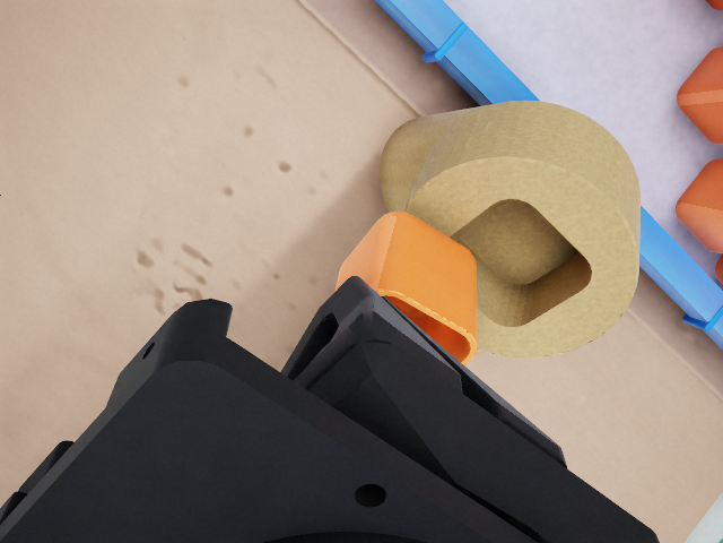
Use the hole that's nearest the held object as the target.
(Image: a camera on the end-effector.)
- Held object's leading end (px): x=407, y=265
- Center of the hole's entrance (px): x=510, y=266
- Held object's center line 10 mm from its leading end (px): x=405, y=288
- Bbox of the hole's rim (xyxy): [422, 187, 604, 335]
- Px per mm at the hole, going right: 3.7
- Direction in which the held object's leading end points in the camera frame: [0.12, -0.61, 0.78]
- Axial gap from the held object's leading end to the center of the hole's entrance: 3.4 mm
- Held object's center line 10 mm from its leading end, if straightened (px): x=399, y=286
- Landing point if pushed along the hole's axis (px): x=410, y=258

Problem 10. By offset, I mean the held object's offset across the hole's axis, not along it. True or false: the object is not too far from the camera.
False

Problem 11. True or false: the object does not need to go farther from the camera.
True

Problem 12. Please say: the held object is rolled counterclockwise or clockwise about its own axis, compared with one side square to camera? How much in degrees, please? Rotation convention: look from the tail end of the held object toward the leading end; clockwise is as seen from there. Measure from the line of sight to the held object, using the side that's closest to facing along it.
29° clockwise

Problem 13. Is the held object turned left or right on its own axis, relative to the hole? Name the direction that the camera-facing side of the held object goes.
Left

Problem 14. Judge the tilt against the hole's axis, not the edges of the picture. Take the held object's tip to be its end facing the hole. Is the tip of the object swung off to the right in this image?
No.

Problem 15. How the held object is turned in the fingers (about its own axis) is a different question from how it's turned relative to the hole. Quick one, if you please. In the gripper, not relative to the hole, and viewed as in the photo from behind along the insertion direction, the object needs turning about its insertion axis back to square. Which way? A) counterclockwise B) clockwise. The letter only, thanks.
B

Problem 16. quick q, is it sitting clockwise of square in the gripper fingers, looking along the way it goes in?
no
